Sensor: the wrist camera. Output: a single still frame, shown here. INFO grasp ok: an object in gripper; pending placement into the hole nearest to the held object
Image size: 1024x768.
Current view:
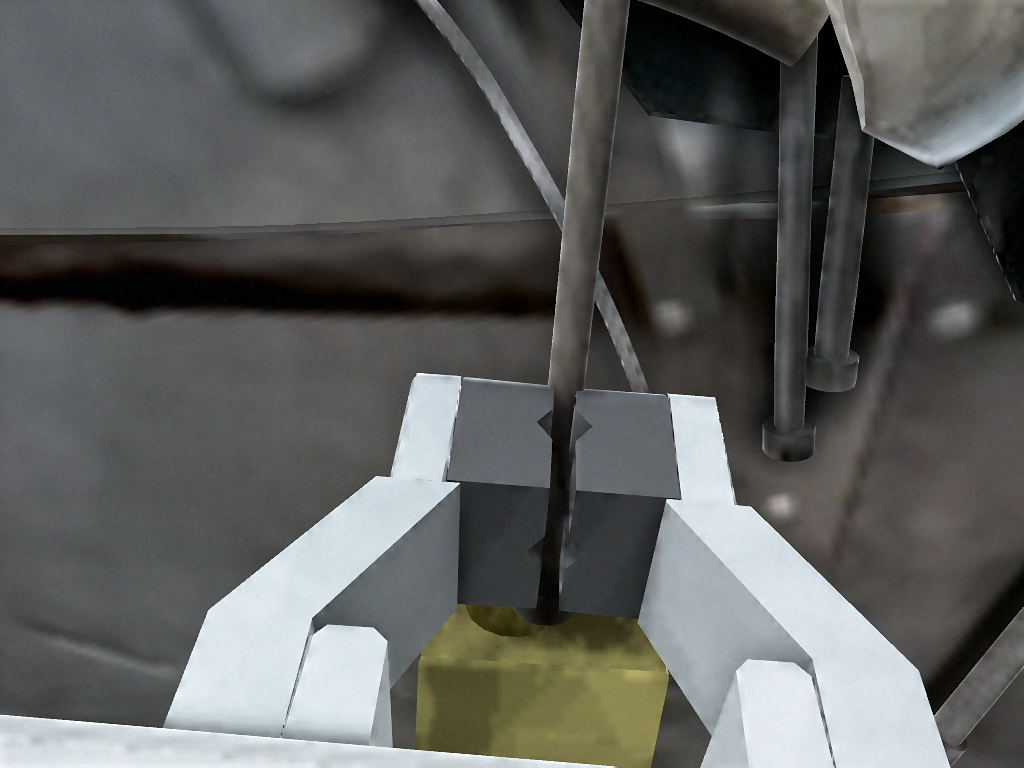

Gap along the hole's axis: 3.6 mm
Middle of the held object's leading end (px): (543, 603)
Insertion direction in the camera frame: [-0.08, 0.89, 0.45]
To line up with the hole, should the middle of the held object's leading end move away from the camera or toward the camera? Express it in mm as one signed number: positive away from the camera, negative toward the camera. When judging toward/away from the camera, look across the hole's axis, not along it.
+3.2
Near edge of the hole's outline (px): (507, 636)
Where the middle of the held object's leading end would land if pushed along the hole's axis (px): (540, 626)
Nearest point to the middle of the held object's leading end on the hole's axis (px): (513, 582)
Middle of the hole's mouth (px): (511, 605)
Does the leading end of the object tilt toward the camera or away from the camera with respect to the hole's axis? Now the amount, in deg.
Away, 1°
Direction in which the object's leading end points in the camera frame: [-0.07, 0.88, 0.47]
